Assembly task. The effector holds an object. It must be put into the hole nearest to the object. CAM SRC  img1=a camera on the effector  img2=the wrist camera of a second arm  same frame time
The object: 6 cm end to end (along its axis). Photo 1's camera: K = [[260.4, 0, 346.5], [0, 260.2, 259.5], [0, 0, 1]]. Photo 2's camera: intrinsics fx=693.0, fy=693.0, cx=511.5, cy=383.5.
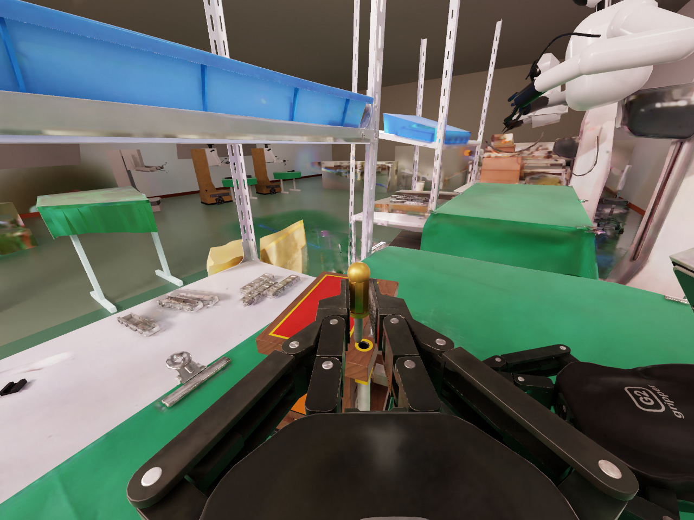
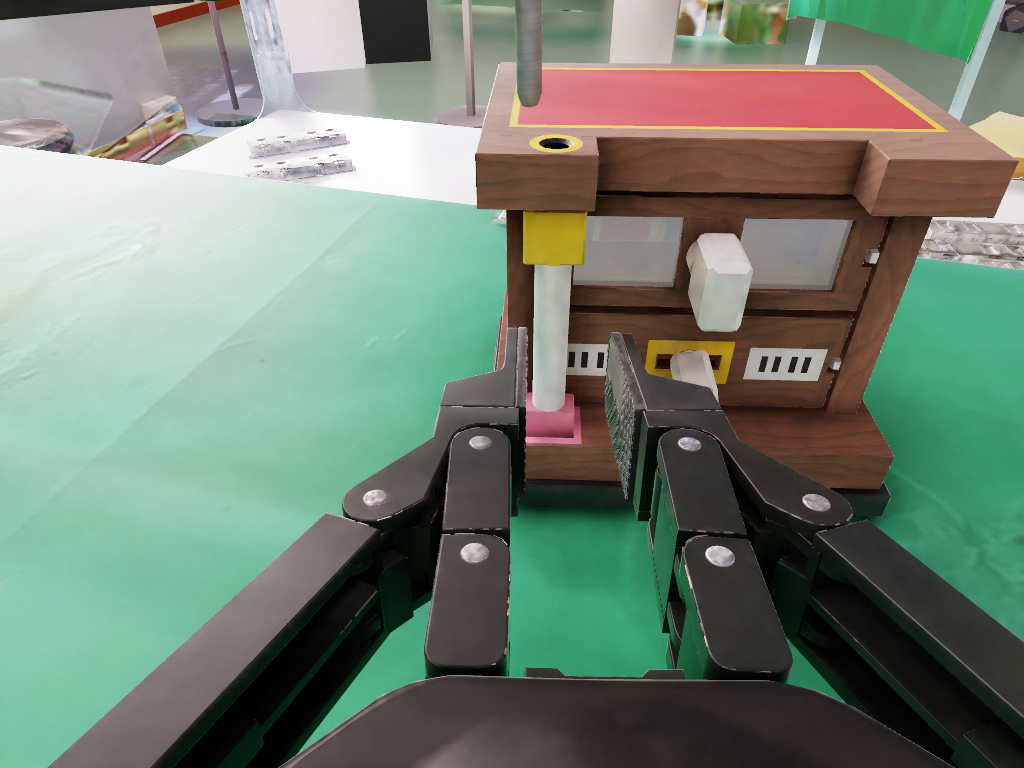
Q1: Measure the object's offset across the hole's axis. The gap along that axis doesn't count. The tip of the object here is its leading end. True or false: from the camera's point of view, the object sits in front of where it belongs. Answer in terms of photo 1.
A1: True
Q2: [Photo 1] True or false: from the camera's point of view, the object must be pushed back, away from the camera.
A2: True
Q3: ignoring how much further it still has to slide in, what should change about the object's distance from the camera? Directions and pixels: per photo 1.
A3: make it farther
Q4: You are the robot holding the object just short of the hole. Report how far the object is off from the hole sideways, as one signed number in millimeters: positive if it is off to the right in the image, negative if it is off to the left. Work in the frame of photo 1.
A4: -4.1 mm
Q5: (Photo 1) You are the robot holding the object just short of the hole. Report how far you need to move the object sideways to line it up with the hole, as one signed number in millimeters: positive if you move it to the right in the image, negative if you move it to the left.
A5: +4.1 mm
